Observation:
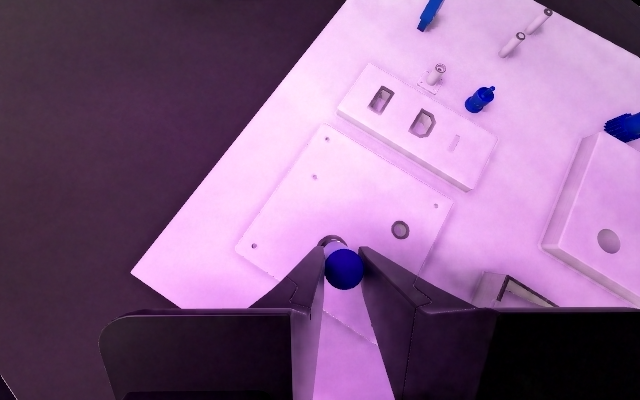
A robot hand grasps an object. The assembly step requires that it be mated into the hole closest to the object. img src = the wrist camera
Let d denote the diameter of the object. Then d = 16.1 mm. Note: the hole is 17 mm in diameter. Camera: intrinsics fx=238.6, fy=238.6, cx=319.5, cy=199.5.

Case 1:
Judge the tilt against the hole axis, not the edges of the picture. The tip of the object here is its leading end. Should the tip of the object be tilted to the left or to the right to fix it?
The tip should be tilted to the left.

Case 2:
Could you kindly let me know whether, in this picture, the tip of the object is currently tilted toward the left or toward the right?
The tip is tilted toward the right.

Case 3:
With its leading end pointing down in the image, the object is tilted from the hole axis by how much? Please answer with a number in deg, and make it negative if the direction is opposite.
-5.9

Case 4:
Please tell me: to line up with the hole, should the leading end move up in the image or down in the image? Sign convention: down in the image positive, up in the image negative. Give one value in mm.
-2

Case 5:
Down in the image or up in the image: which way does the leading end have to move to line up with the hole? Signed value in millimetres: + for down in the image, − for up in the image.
-2

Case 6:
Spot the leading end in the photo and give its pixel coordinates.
(335, 254)

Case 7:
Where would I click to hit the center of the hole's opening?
(332, 252)

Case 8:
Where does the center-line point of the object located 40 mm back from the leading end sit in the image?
(342, 265)

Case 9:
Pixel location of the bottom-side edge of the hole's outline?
(332, 265)

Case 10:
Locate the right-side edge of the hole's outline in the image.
(345, 252)

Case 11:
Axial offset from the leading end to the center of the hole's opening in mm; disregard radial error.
Unclear when looking along the axis: probably 2 to 19 mm. A look from the side would settle it.

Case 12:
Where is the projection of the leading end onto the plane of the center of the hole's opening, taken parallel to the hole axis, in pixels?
(333, 254)

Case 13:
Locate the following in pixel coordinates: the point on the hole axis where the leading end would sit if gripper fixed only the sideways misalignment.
(334, 252)

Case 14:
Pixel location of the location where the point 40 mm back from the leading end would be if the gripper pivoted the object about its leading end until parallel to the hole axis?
(347, 255)

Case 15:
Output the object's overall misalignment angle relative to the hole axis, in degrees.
6.7°
